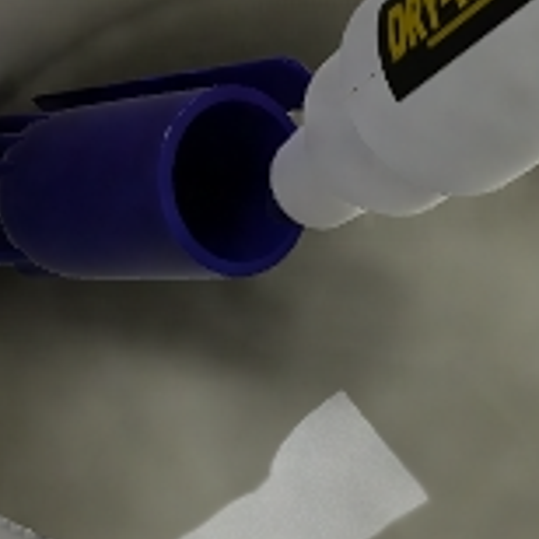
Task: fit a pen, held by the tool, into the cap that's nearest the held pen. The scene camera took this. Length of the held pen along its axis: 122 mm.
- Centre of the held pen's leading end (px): x=276, y=211
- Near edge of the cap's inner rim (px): x=172, y=185
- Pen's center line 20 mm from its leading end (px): x=389, y=126
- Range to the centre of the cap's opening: 18.5 cm
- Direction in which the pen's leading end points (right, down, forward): [-0.48, 0.24, 0.85]
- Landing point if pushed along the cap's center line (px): x=186, y=217
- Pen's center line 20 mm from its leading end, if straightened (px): x=454, y=200
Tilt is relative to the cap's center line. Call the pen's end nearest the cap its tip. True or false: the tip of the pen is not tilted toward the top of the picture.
True
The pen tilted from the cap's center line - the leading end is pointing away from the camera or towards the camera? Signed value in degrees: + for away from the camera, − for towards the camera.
+13
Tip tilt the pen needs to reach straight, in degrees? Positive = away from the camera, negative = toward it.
-13°
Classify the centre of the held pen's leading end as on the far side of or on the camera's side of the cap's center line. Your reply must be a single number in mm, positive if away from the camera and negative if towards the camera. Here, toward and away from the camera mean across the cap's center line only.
-5
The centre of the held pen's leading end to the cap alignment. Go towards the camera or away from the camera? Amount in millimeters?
5 mm away
